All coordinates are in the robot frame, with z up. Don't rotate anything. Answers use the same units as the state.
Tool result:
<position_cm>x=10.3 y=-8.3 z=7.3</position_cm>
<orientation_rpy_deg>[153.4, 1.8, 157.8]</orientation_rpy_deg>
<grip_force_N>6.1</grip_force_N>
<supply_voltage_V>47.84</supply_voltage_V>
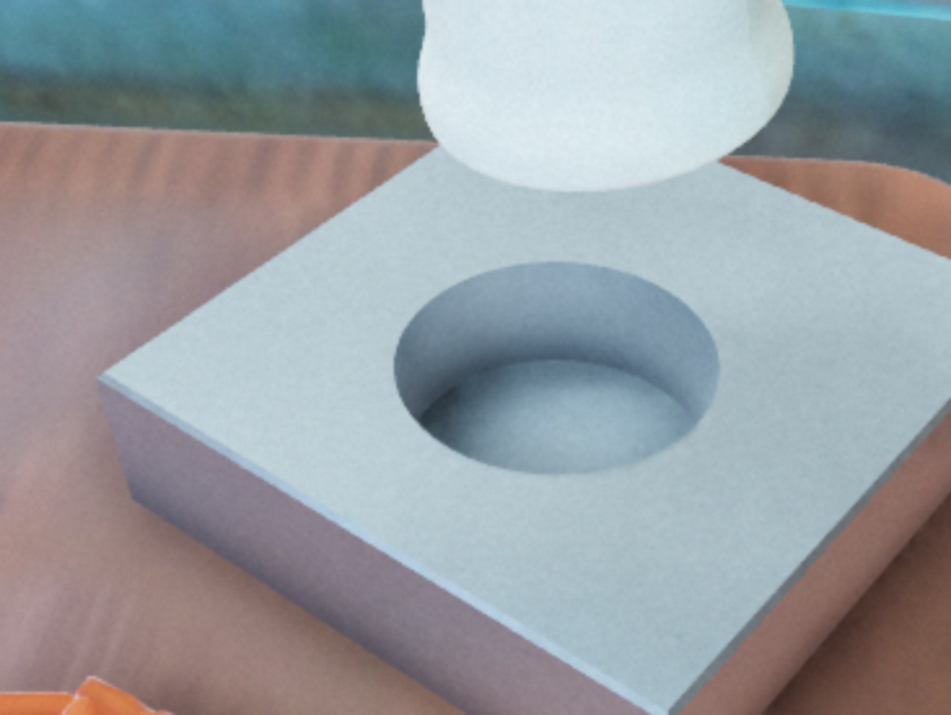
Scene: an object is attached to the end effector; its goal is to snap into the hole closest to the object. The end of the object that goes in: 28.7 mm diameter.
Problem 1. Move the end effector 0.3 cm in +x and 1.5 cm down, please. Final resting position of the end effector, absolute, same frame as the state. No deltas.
x=10.6 y=-8.3 z=5.8
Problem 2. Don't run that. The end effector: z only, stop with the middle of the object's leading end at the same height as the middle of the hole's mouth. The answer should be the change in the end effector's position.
x=0.0 y=0.0 z=-2.7
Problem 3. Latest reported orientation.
[153.4, 1.8, 157.8]
